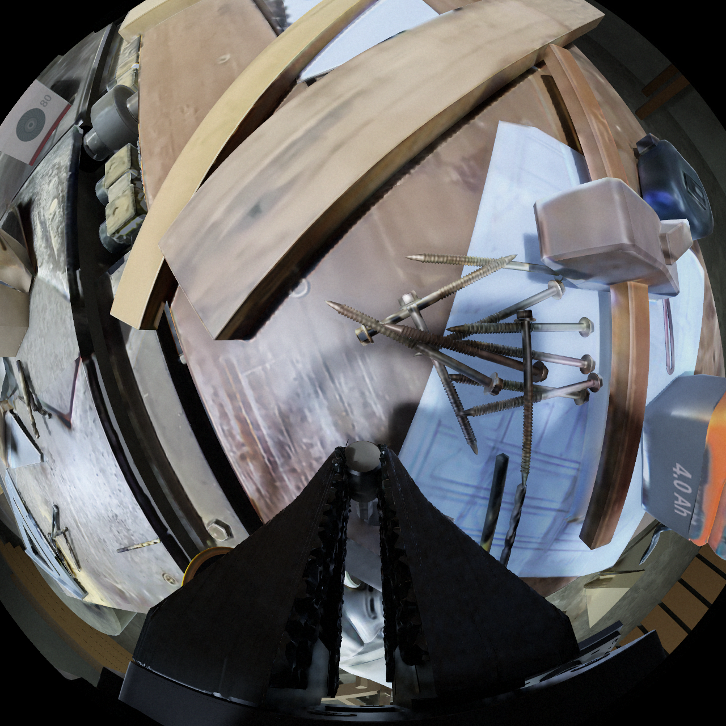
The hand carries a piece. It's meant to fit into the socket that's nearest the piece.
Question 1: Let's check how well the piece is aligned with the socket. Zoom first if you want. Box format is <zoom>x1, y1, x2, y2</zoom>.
<zoom>280, 400, 450, 570</zoom>
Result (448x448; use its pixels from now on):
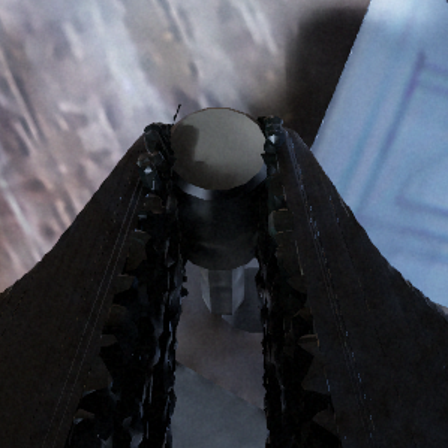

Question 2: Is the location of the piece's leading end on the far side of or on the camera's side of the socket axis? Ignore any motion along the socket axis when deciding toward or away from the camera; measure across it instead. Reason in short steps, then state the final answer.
Leading end at (223, 300), socket at (257, 299)
Gap along the axis ≈ 2.7 mm
Pushed straight in, it lands at (223, 308)
Its miss has a component of 10.2 px towards the camera
Scale that way ≈ 4.94 px/mm
Offset = 10.2 / 4.94 = 2.1 mm
=> camera's side

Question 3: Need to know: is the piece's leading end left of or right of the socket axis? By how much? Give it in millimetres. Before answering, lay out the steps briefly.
Leading end at (223, 300), socket at (257, 299)
Gap along the axis ≈ 2.7 mm
Pushed straight in, it lands at (223, 308)
Its miss has a component of 34.3 px left
Scale that way ≈ 6.18 px/mm
Offset = 34.3 / 6.18 = 5.6 mm
=> 5.6 mm left

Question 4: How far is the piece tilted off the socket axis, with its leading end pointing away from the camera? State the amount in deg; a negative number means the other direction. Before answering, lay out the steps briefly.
If it were straight, the piece would be seen about 33° from end-on
It's seen about 21° from end-on
Its tail end leans 33 - 21 = 12° towards the camera, so its leading end points away from the camera
=> 12

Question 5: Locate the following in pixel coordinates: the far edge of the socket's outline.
(257, 266)

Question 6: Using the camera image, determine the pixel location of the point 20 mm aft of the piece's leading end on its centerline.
(221, 249)

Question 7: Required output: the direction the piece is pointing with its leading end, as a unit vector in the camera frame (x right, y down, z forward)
[0.02, 0.77, 0.64]

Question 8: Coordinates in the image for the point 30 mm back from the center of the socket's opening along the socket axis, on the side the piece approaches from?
(263, 180)

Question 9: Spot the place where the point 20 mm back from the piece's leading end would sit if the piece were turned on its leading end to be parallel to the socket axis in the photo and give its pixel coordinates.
(222, 224)
